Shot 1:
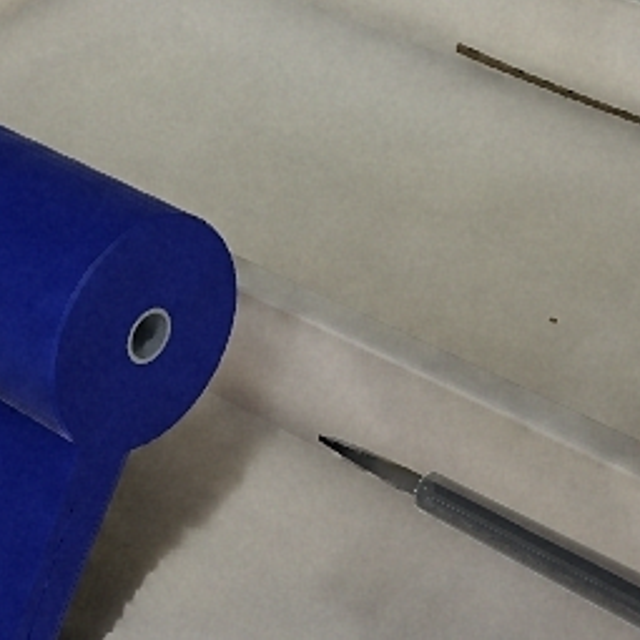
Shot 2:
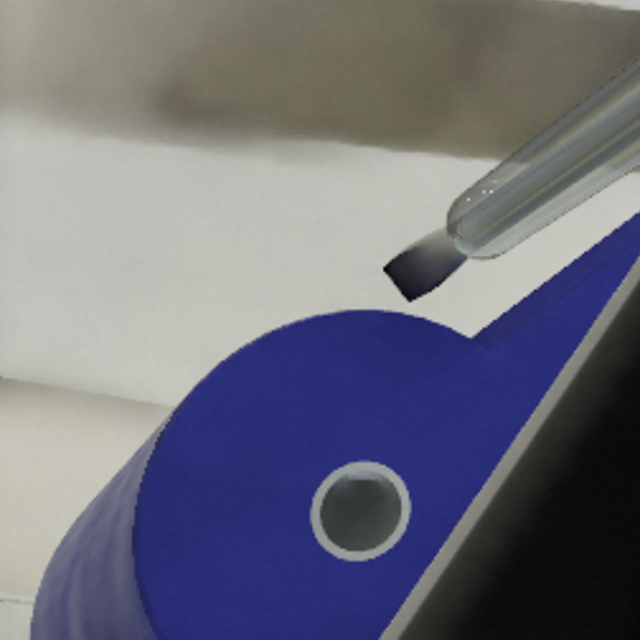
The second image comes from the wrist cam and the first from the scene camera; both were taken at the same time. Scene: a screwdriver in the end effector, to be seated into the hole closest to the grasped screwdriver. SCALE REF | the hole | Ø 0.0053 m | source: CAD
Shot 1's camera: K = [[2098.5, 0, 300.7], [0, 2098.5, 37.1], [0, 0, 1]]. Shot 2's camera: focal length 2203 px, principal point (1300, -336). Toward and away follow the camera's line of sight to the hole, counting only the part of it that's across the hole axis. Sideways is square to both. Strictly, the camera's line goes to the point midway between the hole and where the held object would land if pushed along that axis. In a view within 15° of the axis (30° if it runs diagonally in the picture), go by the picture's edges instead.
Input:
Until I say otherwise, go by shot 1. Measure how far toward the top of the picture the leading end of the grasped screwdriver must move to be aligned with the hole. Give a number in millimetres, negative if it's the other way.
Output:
0.8
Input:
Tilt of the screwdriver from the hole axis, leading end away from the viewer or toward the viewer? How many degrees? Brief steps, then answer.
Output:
If it were straight, the screwdriver would be seen about 57° from end-on
It's seen about 52° from end-on
Its rear end leans 57 - 52 = 5° toward the viewer, so its leading end points away from the viewer
So: 5° away
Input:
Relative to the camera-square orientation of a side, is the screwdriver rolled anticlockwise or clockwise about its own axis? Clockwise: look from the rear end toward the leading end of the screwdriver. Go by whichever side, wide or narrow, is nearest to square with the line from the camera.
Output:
Anticlockwise
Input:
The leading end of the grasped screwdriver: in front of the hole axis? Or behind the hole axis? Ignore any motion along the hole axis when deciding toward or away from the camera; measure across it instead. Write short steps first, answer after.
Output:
Shot 1: leading end at (326, 438), hole at (149, 335)
Shot 2: leading end at (398, 283), hole at (361, 510)
Let g be the gap along the axis, d the offset away from shot 1's camera, and s the offset downward in shot 1
s ≈ 0.8 mm
In shot 1 it looks 21.8 mm out along the axis: 0.78 g + 0.63 d = 21.8
In shot 2 it looks -9.6 mm across the axis (down is positive): -0.98 d + 0.2 s = -9.6
Solving: g = 19.9 mm, d = 10.0 mm
So: Behind
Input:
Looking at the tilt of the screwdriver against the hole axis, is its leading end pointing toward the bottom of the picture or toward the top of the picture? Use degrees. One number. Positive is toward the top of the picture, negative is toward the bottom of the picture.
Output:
0
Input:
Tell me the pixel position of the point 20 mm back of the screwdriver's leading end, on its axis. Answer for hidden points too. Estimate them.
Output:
(468, 511)
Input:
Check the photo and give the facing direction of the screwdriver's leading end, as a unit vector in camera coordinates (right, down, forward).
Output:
[-0.70, -0.24, 0.68]
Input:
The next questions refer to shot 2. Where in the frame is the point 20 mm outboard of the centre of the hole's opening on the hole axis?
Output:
(457, 432)
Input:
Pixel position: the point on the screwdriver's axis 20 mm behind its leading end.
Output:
(516, 199)
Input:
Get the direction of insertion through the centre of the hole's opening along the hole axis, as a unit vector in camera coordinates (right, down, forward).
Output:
[-0.58, 0.49, 0.65]
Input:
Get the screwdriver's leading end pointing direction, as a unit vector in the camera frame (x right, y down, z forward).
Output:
[-0.61, 0.43, 0.67]
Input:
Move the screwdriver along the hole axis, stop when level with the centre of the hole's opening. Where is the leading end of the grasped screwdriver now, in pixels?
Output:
(308, 373)
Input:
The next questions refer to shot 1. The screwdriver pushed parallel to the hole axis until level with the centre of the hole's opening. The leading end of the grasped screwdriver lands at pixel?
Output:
(195, 368)
